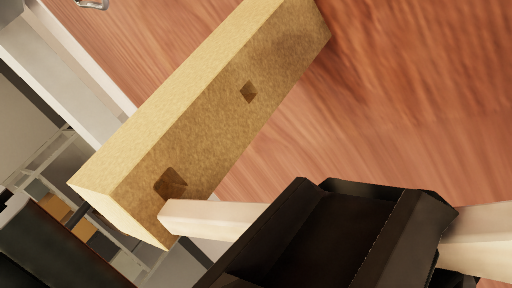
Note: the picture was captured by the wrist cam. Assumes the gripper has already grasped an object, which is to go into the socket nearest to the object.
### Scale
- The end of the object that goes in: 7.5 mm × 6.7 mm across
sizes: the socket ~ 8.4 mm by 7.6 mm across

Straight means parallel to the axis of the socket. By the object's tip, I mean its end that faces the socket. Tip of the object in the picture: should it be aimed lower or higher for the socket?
higher
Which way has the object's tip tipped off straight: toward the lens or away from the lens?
Toward the lens, by 7°.
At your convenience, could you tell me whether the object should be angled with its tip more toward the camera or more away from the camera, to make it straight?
Away
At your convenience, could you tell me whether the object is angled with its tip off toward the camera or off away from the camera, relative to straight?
Toward
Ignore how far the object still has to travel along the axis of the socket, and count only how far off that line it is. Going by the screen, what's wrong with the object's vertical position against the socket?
It's low
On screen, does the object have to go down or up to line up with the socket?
Up
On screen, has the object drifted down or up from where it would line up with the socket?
Down
